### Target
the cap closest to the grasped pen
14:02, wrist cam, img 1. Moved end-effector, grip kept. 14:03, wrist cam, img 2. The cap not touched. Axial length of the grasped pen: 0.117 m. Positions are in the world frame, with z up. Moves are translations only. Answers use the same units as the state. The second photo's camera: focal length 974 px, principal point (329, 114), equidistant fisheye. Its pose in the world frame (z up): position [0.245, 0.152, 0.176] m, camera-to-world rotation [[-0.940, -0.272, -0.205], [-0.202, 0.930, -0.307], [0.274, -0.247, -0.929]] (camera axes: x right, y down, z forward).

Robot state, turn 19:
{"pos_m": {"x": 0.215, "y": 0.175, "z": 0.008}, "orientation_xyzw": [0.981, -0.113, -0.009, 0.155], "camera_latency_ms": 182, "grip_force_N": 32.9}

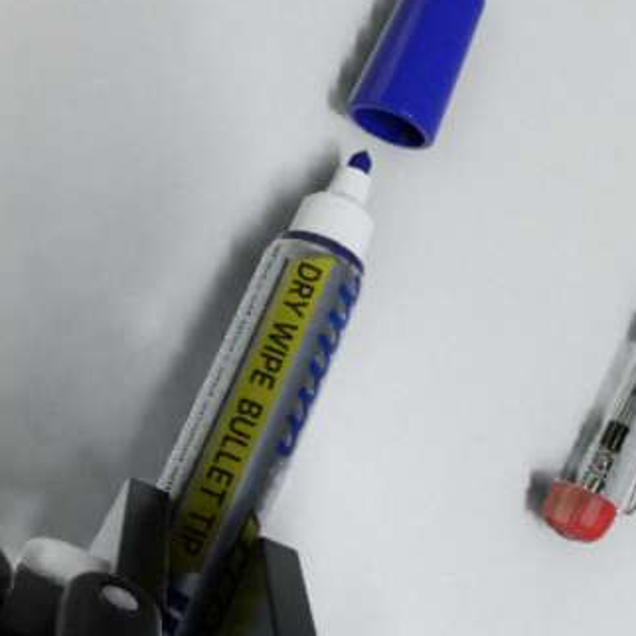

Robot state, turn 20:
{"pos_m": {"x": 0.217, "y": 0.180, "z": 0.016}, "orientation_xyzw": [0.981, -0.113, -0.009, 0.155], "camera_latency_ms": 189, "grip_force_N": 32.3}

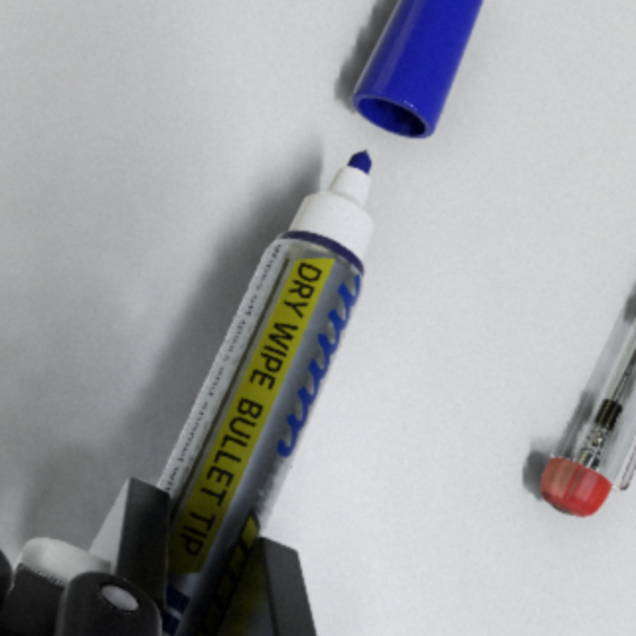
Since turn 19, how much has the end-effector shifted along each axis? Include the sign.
{"x": 0.002, "y": 0.005, "z": 0.008}
